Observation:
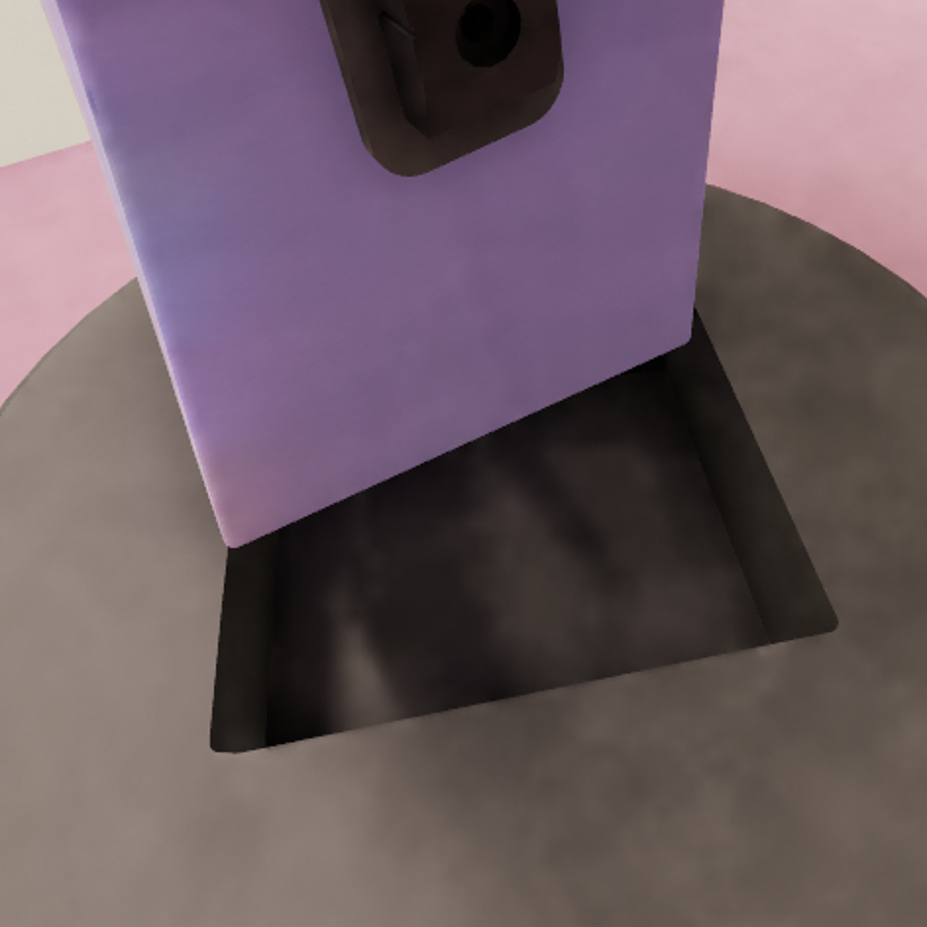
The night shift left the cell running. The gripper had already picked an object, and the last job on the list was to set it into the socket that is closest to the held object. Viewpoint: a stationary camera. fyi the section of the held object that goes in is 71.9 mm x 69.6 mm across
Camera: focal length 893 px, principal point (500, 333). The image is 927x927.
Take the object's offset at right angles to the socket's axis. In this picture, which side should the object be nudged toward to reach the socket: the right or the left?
It should be nudged toward the right.
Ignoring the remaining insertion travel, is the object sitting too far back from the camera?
Yes.
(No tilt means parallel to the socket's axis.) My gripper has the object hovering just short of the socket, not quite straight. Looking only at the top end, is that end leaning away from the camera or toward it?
Away from the camera.
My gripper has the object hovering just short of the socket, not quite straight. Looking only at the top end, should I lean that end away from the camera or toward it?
Toward the camera.
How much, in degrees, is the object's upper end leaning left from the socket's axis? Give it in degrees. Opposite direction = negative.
+1
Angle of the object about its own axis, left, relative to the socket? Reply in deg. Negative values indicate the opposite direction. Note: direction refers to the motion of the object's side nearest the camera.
-19
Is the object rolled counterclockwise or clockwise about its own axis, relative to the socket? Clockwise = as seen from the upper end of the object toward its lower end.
Counterclockwise
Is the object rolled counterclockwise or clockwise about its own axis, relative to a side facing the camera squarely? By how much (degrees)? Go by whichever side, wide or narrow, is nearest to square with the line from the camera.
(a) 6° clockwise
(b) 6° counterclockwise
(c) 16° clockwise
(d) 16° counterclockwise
d
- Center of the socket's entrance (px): (495, 456)
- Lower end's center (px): (394, 310)
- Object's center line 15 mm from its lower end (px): (379, 233)
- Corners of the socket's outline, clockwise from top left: (246, 321), (676, 265), (852, 648), (208, 755)
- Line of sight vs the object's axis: 52°
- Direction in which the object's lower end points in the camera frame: [0.07, 0.76, 0.64]
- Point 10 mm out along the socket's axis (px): (491, 410)
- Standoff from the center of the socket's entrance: 4.6 mm
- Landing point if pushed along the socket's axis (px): (397, 330)
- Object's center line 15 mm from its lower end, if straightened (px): (382, 236)
